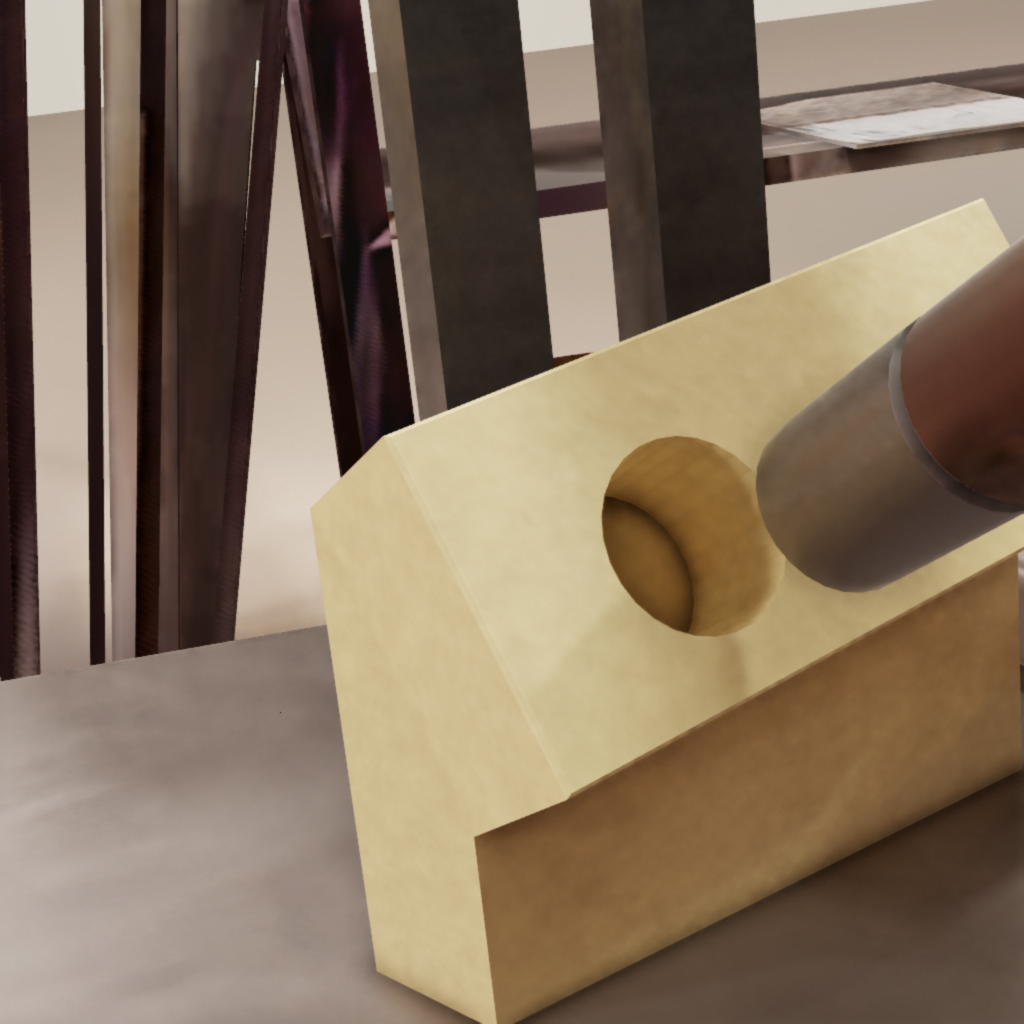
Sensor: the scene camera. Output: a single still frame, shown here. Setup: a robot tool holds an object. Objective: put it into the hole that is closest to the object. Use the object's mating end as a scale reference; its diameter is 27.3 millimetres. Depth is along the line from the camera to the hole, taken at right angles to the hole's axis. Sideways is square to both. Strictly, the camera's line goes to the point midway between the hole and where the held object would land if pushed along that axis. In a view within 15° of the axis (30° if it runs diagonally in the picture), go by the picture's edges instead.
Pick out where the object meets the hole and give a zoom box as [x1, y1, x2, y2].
[504, 270, 1024, 790]
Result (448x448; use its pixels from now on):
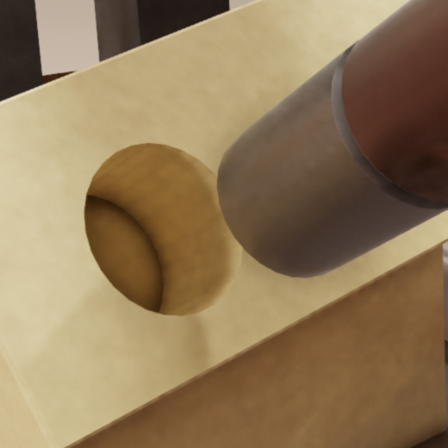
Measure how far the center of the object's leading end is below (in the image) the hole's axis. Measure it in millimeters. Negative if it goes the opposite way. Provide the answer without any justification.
6
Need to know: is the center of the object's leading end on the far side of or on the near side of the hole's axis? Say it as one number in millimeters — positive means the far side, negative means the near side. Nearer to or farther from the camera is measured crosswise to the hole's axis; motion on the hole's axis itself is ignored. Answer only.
10
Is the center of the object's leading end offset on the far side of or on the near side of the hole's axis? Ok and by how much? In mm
10 mm to the far side
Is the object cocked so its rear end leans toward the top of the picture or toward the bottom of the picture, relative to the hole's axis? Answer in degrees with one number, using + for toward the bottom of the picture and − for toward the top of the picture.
-3
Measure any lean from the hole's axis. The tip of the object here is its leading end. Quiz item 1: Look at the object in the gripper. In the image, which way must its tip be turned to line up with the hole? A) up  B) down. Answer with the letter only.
A
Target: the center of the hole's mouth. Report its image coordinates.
(165, 228)
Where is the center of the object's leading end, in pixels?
(283, 203)
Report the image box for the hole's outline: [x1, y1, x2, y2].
[85, 143, 242, 315]
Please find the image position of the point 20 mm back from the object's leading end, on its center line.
(354, 157)
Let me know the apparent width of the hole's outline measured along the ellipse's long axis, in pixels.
181
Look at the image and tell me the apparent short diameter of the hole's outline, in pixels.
149
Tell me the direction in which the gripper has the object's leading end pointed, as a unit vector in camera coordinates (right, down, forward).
[-0.39, 0.35, 0.85]
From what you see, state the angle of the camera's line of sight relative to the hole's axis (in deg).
35
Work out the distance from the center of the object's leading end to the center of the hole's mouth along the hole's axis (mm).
18
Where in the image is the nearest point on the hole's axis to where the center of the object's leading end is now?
(220, 194)
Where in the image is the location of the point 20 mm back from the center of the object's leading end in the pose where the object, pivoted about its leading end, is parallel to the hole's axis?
(356, 163)
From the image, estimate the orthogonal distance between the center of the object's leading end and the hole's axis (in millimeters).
12
